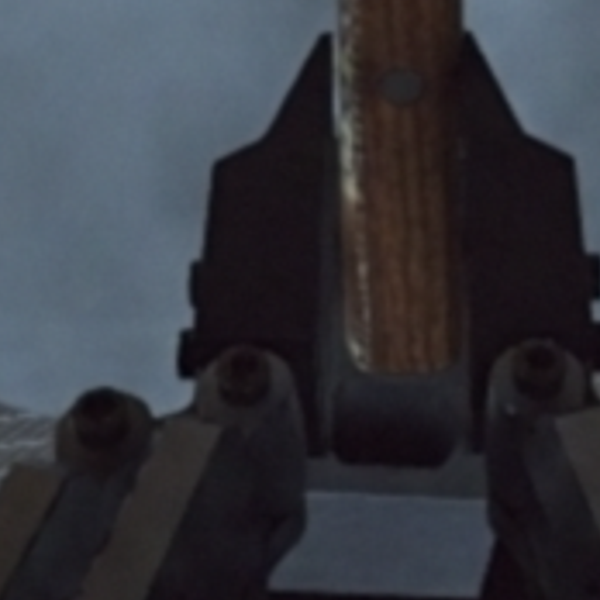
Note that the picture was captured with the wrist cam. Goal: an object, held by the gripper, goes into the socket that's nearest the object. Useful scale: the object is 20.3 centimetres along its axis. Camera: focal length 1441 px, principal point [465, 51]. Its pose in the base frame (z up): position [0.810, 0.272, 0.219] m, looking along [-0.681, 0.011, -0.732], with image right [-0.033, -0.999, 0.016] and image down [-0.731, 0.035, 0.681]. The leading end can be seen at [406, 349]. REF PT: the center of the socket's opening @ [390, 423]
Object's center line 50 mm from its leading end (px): [403, 129]
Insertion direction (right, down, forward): [-0.14, 0.73, 0.67]
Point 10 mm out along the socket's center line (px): [396, 391]
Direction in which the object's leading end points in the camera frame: [-0.02, 0.75, 0.66]
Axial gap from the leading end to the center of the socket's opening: 27.2 mm
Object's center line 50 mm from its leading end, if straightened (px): [445, 140]
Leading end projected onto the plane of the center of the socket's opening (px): [389, 440]

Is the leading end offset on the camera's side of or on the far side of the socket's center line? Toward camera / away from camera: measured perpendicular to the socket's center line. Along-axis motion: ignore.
Camera's side

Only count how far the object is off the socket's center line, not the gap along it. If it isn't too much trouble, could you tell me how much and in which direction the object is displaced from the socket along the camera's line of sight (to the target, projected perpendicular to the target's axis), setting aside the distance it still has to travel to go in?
3.3 mm toward the camera

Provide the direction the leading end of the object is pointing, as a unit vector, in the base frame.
[-1.00, 0.05, 0.03]

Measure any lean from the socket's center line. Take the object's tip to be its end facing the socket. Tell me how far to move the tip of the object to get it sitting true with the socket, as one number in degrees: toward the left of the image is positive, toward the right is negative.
7°

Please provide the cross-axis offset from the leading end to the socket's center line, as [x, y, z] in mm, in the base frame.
[0.0, -0.2, -3.4]

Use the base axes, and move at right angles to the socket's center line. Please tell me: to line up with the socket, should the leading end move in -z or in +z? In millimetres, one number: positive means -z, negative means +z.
3.4
